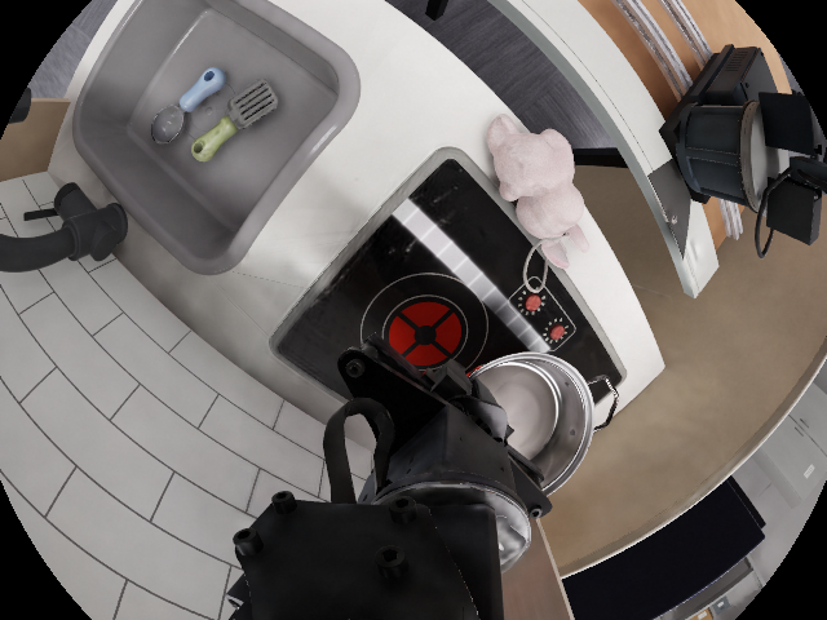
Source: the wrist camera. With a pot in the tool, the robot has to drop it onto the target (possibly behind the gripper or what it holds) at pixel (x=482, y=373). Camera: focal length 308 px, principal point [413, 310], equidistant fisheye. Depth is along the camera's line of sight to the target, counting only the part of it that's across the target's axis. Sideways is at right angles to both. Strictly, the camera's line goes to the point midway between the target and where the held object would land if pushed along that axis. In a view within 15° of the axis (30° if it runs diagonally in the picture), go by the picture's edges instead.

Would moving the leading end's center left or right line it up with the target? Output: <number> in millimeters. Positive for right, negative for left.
0
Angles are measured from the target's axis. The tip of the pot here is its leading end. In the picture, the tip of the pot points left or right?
left
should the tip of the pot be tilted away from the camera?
no
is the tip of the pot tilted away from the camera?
yes
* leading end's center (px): [503, 422]
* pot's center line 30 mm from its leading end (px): [520, 441]
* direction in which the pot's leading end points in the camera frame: [-0.04, -0.02, 1.00]
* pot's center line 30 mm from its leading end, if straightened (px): [517, 458]
